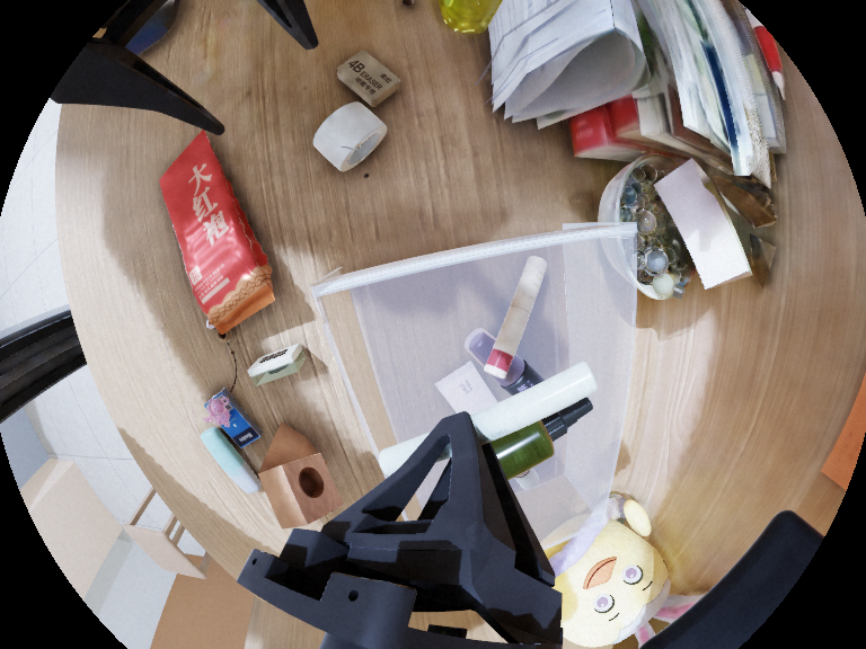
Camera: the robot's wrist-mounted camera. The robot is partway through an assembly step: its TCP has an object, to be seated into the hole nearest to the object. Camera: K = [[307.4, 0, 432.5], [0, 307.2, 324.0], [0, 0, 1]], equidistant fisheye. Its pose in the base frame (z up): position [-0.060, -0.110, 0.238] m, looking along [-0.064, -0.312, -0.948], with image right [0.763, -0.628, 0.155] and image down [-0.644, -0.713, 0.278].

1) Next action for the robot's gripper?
Swing the object's back end 3.6° away from the viewer, pivoting on its leading end. Shift the object 3.9 mm toward the top of the picture. Then push it straight in.
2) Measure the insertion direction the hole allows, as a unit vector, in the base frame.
[-0.97, 0.10, -0.23]
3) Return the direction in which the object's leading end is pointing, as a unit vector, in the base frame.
[-0.95, 0.08, -0.29]
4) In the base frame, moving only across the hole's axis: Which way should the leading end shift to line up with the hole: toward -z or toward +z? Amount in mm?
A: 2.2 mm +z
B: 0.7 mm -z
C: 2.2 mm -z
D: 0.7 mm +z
C
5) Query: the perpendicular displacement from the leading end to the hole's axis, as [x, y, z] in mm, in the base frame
[0.9, 3.1, -2.2]
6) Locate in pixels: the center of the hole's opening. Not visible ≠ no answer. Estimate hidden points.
(311, 482)
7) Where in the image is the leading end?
(388, 463)
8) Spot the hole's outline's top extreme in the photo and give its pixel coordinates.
(306, 467)
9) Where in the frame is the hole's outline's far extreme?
(322, 479)
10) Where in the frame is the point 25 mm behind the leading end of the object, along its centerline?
(426, 449)
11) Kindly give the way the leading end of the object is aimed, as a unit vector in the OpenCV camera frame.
[-0.82, 0.48, 0.31]
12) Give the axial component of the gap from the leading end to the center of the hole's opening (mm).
62.6
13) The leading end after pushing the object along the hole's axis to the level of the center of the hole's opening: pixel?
(314, 487)
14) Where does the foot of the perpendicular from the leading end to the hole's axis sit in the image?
(385, 456)
